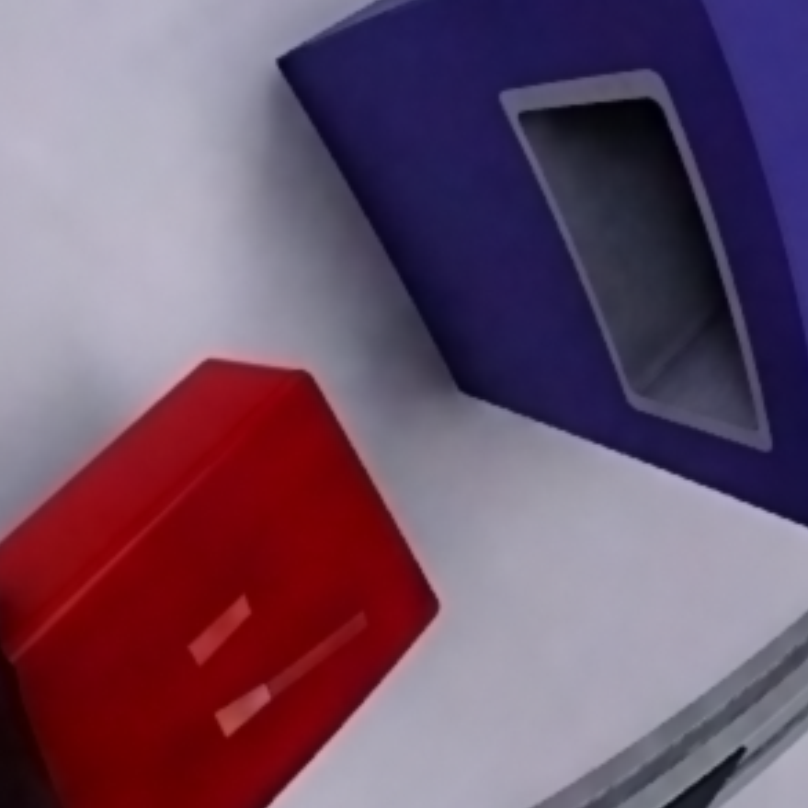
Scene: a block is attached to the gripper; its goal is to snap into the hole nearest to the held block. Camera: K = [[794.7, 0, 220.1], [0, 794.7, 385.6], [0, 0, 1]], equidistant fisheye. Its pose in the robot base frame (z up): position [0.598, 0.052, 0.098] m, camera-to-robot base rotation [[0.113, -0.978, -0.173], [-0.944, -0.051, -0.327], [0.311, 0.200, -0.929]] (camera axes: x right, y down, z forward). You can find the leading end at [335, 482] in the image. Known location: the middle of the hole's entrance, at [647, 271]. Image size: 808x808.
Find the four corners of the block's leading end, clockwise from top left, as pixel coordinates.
[214, 347], [318, 358], [448, 609], [347, 568]
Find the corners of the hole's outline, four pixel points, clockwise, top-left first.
[514, 112], [658, 96], [761, 433], [631, 393]
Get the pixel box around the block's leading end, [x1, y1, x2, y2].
[214, 347, 448, 609]
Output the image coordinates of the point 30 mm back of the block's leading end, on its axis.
[87, 724]
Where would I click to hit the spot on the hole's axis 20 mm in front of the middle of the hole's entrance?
[498, 408]
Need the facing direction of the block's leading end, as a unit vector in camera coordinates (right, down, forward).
[0.70, -0.61, 0.37]
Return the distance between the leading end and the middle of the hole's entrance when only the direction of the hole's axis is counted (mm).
32 mm
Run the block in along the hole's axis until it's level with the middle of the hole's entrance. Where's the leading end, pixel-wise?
[572, 282]
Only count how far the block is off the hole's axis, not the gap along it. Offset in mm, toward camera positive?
-11 mm
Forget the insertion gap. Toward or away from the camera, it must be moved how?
Toward the camera
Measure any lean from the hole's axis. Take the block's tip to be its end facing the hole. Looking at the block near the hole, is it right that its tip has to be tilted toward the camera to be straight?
Yes
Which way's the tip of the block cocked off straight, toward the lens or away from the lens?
Away
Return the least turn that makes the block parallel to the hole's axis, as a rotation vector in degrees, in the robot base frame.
[-11, -9, 1]
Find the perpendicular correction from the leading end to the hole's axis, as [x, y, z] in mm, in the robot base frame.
[2.0, 1.7, 11.5]
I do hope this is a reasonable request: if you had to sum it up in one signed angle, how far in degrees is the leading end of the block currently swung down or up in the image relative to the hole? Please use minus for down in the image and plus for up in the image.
+7°
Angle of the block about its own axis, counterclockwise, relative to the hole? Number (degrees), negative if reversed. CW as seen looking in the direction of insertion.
-4
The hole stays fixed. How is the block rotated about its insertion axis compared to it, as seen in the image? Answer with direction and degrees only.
clockwise 4 degrees
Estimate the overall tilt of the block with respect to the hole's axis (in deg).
14°
